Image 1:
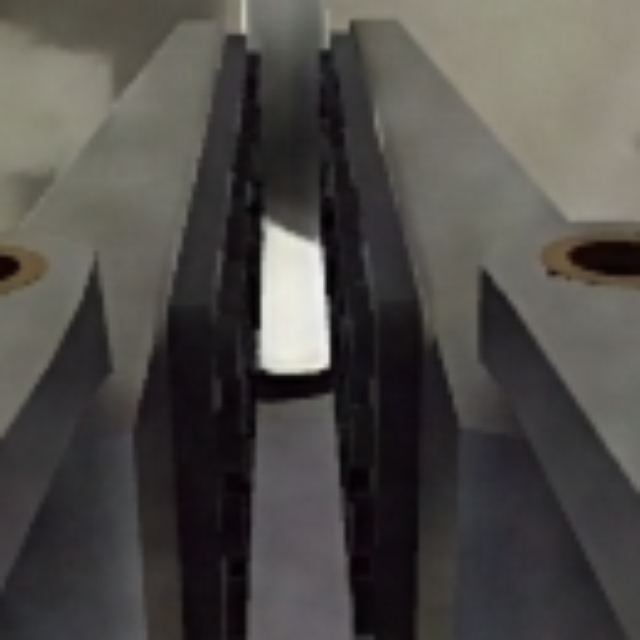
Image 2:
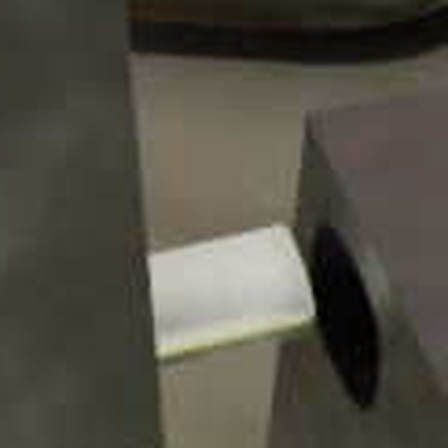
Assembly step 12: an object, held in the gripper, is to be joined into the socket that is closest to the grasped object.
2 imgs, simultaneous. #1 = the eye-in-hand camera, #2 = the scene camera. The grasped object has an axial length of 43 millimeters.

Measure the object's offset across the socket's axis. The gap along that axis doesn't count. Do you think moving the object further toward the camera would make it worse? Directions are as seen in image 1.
Yes
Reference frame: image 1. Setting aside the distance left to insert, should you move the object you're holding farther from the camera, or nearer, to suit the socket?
Farther
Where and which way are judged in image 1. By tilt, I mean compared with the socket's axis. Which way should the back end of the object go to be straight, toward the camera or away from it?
Toward the camera, by 8.7°.
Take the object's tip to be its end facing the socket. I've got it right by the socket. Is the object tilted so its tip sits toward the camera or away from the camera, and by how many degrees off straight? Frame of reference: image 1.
Tip toward the camera, 8.7°
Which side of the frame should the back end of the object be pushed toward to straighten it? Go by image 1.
Left
